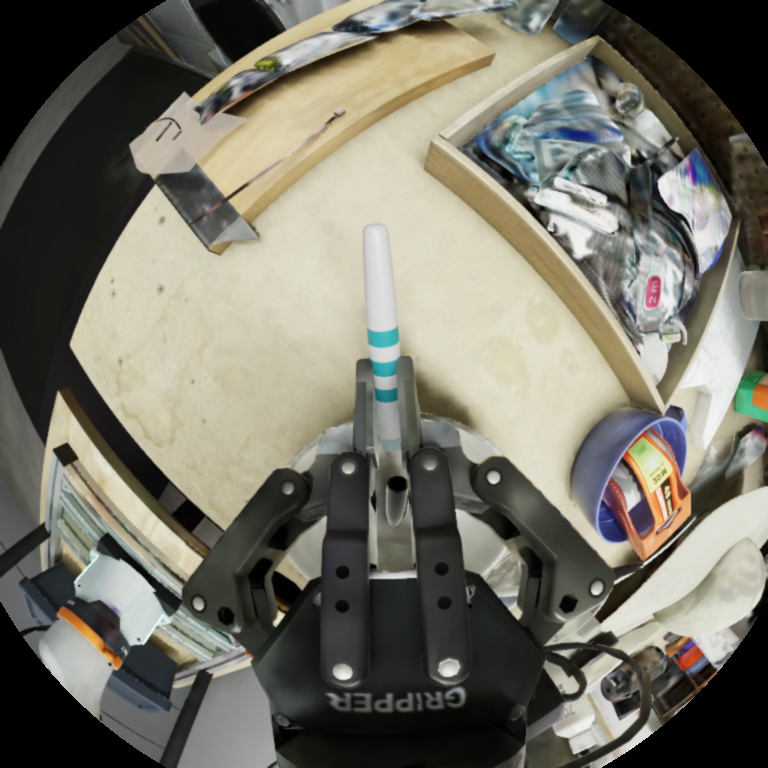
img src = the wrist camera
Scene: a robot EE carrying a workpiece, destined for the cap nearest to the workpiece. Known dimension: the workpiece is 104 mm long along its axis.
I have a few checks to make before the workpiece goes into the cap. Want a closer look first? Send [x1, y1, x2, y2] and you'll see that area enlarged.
[320, 390, 460, 530]
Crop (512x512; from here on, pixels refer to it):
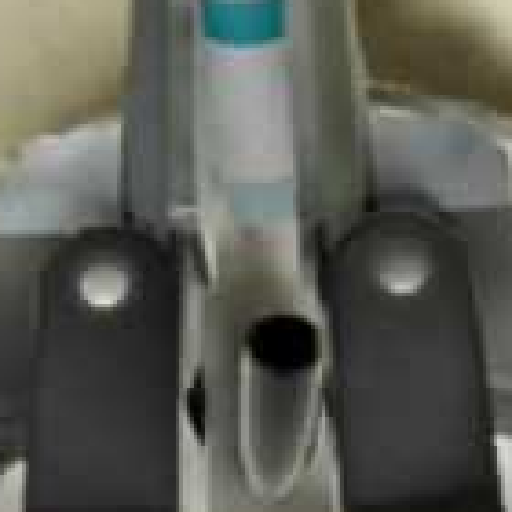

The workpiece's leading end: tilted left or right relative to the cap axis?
right

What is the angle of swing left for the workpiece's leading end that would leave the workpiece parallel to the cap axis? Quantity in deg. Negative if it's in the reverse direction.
5

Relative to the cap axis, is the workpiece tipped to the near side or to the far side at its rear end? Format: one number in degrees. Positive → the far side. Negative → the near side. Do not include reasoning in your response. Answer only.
0

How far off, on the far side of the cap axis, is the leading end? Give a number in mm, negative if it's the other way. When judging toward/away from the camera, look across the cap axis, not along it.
-3.3

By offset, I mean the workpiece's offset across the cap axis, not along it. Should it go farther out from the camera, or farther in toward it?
Farther out from the camera, 3.3 mm.

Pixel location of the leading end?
[263, 233]

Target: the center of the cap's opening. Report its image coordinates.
[284, 342]

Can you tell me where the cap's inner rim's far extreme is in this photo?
[286, 314]

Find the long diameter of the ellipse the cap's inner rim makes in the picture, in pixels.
69

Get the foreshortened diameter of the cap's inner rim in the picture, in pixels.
56

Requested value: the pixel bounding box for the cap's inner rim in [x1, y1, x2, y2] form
[250, 314, 319, 370]

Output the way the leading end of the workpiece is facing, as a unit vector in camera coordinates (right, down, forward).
[0.07, 0.80, 0.60]

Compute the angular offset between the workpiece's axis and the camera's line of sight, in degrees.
40

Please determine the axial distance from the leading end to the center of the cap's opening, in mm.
30.4

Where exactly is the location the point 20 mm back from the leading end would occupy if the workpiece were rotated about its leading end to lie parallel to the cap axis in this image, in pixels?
[268, 127]

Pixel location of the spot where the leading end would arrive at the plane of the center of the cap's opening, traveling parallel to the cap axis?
[256, 357]
